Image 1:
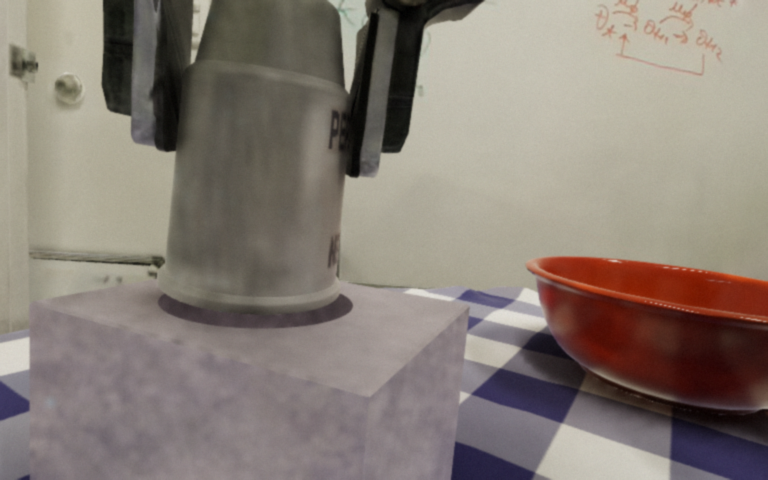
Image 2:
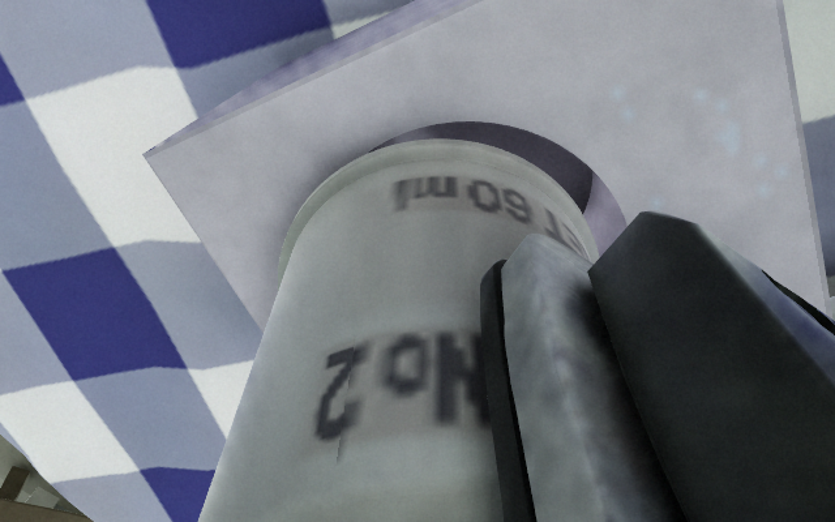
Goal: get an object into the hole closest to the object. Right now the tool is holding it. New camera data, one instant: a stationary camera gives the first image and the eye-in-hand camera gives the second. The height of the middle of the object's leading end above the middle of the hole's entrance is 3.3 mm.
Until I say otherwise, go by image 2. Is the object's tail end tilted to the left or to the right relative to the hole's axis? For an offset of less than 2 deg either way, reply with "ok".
right
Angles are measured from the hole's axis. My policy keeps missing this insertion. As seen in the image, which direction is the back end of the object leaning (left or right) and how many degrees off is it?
Right, 5.2 degrees
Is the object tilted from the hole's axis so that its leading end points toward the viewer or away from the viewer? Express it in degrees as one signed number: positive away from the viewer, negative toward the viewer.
0.0
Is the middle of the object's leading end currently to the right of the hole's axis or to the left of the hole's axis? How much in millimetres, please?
4.0 mm left
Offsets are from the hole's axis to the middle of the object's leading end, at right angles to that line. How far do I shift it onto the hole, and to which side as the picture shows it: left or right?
4.0 mm to the right
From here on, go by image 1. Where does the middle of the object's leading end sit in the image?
(253, 283)
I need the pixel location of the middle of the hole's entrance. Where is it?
(260, 299)
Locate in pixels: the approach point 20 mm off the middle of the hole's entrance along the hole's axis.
(264, 222)
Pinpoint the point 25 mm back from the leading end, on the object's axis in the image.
(262, 189)
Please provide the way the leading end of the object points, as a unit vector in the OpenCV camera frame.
[-0.14, 0.97, 0.19]
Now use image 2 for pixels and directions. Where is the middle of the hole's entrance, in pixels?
(466, 278)
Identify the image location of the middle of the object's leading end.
(438, 290)
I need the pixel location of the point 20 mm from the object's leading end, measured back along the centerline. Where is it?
(440, 383)
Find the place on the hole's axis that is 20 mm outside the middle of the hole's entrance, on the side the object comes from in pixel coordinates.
(460, 364)
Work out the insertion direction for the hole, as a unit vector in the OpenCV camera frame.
[0.11, -0.49, 0.87]
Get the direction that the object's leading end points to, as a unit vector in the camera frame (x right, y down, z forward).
[0.02, -0.50, 0.87]
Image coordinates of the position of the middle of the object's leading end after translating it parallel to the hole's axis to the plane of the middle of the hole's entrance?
(439, 278)
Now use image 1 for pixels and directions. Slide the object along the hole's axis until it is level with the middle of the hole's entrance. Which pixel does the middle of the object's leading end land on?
(252, 295)
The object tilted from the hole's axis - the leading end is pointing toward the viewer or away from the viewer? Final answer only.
away
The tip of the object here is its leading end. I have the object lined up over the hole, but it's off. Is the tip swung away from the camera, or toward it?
Away from the camera.
